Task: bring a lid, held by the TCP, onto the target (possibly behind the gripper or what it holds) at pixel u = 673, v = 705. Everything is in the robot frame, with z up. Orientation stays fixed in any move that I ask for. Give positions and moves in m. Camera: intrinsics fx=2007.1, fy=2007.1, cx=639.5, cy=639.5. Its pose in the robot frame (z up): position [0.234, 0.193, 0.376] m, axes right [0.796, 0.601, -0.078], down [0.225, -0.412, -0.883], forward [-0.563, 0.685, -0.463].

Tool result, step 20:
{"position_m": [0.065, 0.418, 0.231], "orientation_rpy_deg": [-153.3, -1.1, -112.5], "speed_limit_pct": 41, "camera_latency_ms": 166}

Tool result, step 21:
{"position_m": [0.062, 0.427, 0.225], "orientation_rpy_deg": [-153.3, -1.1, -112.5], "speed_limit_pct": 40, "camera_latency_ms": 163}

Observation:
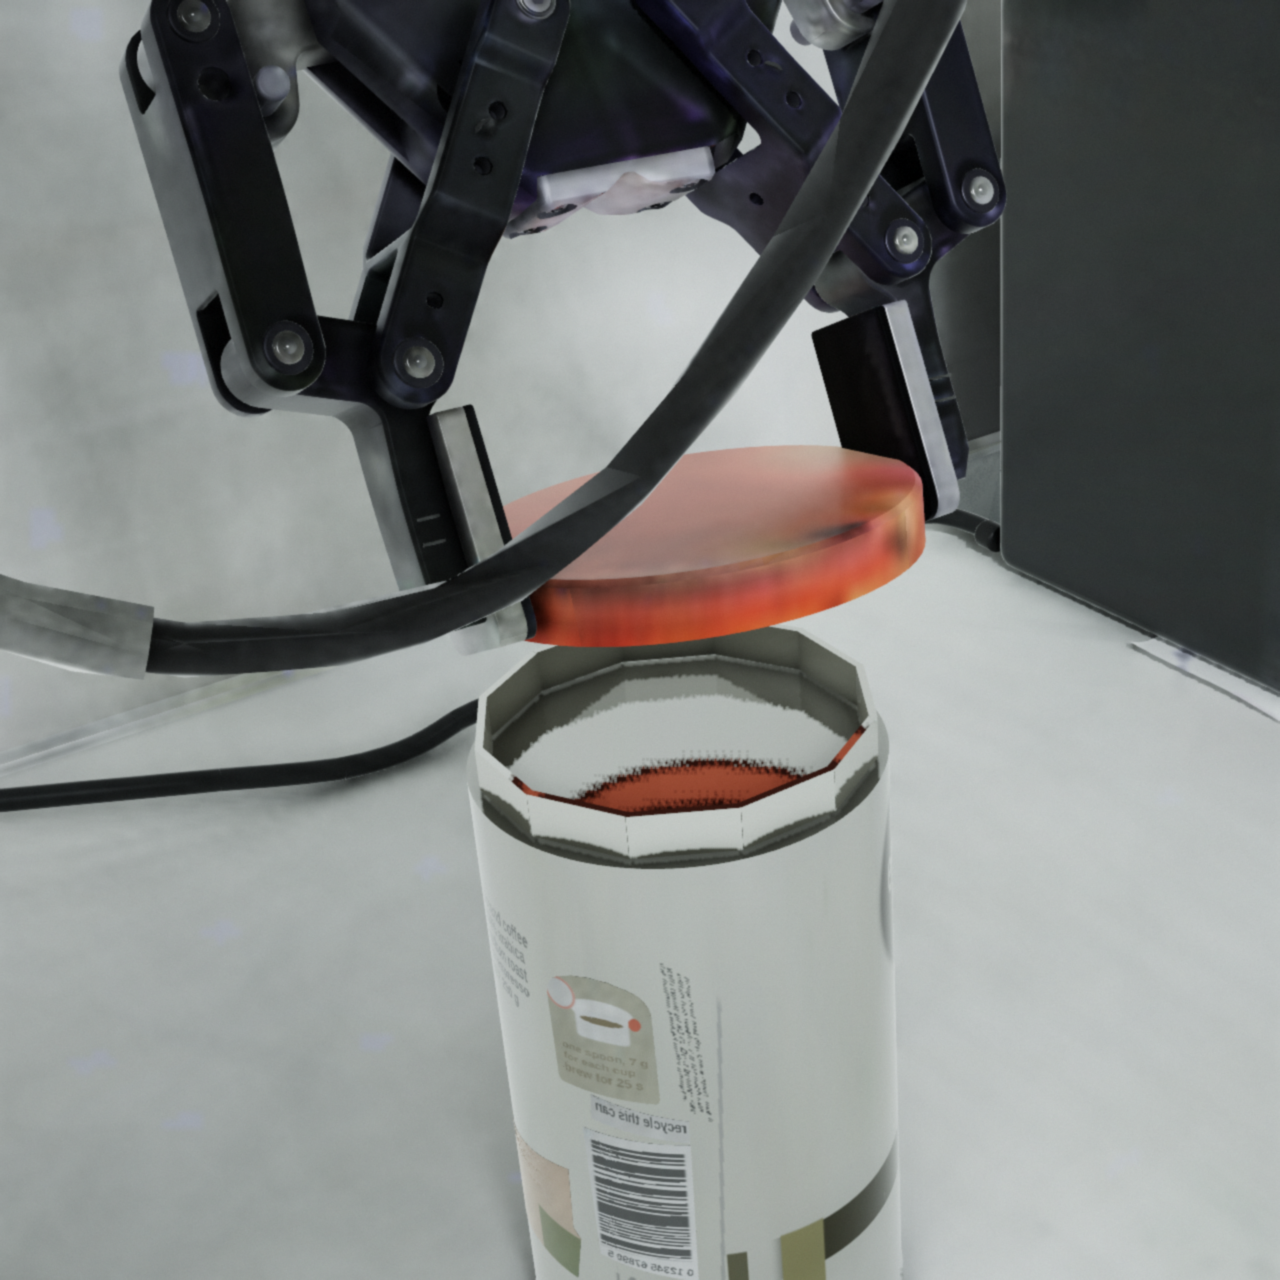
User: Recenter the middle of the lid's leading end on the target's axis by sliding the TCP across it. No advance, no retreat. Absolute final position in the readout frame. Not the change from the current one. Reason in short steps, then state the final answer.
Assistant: Now at [0.062, 0.427, 0.225]
Move by [-0.003, -0.006, 0.000]
x: 0.062 - 0.003 = 0.059
y: 0.427 - 0.006 = 0.421
z: 0.225 + 0.000 = 0.225
So: [0.059, 0.421, 0.225]

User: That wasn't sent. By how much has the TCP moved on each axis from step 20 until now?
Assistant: [-0.003, 0.009, -0.006]
